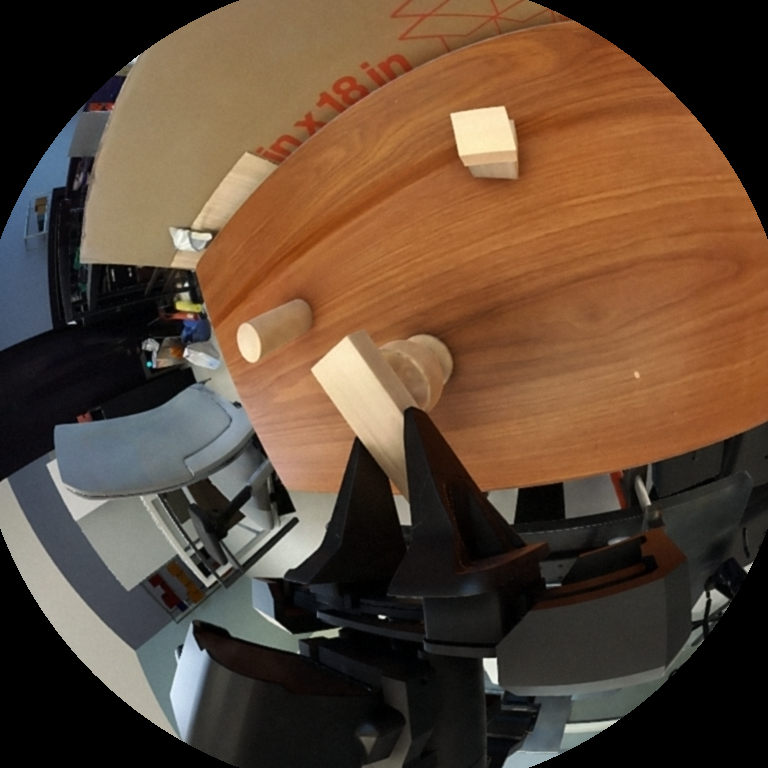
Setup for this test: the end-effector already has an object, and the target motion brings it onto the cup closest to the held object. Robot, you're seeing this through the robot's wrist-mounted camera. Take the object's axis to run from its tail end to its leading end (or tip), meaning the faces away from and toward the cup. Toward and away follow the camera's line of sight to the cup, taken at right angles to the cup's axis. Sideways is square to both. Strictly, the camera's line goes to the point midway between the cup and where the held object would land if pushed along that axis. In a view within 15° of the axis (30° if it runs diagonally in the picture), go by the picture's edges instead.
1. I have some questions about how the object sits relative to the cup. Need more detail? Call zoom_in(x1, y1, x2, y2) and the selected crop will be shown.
zoom_in(230, 290, 500, 560)
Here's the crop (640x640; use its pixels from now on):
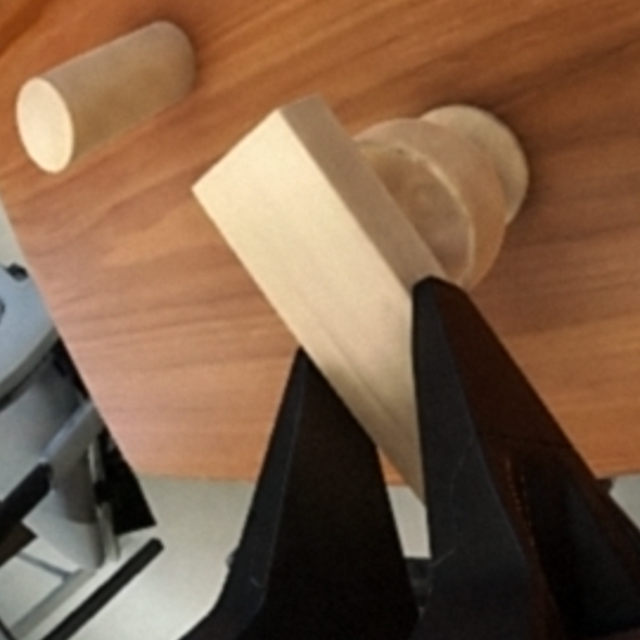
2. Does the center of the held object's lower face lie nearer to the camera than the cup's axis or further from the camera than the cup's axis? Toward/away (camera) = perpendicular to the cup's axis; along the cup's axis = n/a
nearer
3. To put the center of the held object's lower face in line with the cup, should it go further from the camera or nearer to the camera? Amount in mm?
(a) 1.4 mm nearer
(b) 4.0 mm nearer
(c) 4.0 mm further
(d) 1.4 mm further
c
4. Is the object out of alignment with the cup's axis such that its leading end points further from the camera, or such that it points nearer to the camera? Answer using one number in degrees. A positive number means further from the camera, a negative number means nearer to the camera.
-1
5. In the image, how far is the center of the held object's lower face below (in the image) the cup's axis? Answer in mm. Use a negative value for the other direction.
14.4
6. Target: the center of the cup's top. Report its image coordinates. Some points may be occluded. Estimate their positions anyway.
(380, 238)
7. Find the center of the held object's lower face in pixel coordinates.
(400, 311)
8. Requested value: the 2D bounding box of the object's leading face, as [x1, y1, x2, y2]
[233, 90, 571, 486]
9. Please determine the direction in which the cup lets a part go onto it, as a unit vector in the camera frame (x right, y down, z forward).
[0.46, -0.34, 0.82]
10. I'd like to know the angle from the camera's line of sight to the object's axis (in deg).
39 degrees
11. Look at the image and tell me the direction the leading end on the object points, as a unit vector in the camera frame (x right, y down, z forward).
[0.46, -0.36, 0.81]
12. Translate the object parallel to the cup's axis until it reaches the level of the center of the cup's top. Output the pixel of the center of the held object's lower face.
(434, 274)
